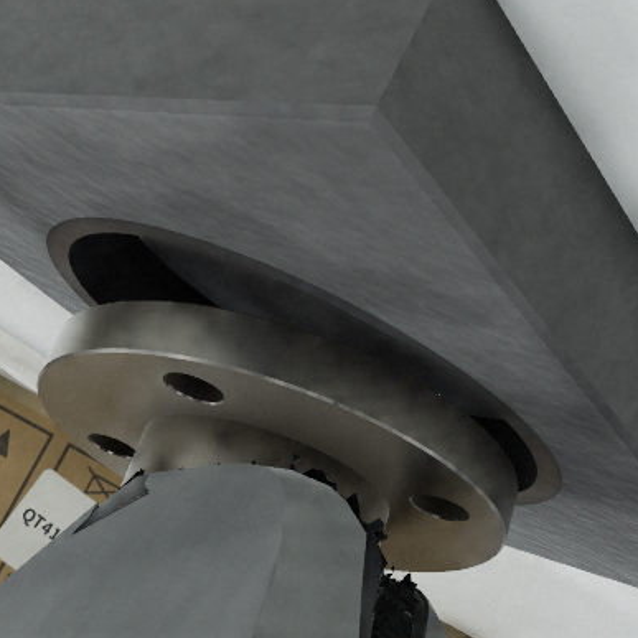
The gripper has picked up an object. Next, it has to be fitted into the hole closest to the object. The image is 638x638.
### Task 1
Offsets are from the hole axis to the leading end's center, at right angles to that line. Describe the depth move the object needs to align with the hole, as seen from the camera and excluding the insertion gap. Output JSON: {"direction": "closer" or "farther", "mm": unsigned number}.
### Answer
{"direction": "farther", "mm": 1}

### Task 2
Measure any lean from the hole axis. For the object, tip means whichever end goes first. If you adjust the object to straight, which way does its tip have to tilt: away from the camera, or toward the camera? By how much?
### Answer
Toward the camera, 8 degrees

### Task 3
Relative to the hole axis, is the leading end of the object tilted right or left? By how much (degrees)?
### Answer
Left, 6°

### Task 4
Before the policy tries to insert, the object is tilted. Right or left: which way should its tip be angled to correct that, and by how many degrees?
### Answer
Right, 6 degrees

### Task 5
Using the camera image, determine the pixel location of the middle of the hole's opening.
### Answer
[296, 375]

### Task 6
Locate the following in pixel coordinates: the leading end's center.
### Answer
[282, 427]

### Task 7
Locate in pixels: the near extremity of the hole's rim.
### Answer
[330, 303]

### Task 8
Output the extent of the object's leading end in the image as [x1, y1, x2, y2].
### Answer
[58, 299, 518, 527]

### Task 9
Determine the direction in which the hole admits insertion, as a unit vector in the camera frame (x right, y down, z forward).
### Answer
[0.43, -0.85, 0.30]

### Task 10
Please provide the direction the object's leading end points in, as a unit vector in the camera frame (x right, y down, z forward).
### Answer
[0.31, -0.85, 0.44]

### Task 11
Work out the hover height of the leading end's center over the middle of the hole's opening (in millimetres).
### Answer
7 mm

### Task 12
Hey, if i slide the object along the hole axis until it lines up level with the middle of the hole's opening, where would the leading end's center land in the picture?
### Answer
[307, 378]

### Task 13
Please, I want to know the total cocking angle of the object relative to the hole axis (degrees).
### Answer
11°
